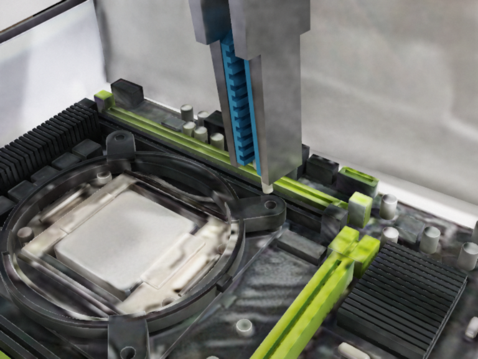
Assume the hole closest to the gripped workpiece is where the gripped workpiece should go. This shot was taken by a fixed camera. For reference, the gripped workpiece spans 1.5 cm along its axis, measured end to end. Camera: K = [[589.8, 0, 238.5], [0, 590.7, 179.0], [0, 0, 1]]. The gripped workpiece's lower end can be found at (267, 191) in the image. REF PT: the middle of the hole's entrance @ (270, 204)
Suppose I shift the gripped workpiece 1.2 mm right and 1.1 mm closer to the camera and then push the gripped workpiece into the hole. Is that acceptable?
Not yet. Swing the gripped workpiece's upper end 6 deg right and 3 deg closer to the camera, pivoting on its bottom. Then make that move, and push it straight in.
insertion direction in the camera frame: [0.02, 0.77, 0.64]
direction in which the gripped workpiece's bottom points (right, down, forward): [0.13, 0.80, 0.59]
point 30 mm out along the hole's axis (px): (272, 141)
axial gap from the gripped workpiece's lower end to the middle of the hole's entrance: 5.8 mm
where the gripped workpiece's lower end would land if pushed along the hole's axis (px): (267, 202)
